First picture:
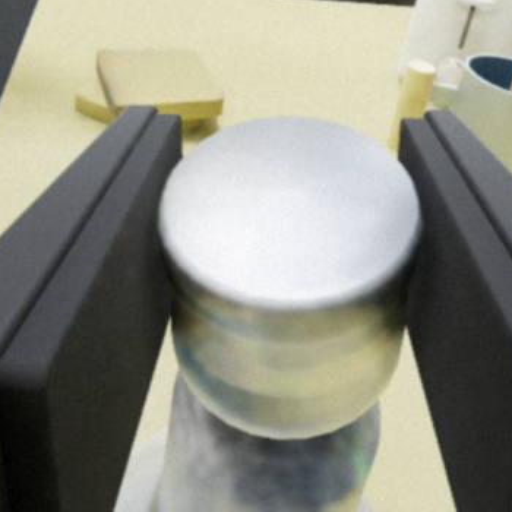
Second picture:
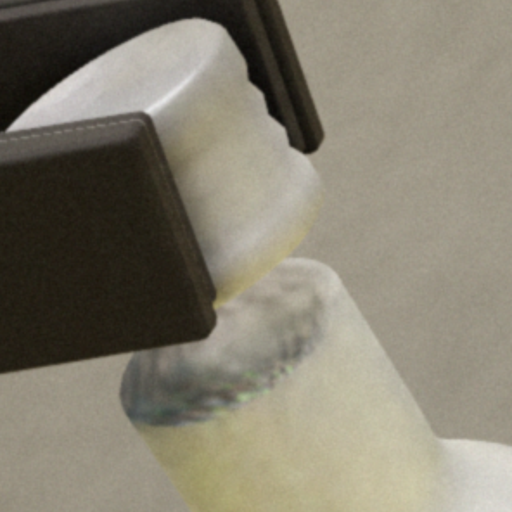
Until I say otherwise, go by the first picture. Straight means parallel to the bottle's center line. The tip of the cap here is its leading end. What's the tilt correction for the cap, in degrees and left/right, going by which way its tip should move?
7.4° left
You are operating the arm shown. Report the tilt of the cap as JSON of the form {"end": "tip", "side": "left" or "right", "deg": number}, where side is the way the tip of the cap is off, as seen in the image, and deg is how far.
{"end": "tip", "side": "right", "deg": 7.4}
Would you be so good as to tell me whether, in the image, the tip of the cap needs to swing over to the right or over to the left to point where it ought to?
It needs to swing 7.4° over to the left.
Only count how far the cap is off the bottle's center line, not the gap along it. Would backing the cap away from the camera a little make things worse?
Yes
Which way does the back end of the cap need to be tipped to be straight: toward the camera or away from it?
The back end needs to be tipped away from the camera.
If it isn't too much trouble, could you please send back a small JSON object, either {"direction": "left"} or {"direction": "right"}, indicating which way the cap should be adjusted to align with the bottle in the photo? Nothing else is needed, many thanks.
{"direction": "right"}
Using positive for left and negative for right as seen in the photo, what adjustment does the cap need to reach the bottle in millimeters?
-1.0 mm
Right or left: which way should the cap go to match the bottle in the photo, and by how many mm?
Right, 1.0 mm
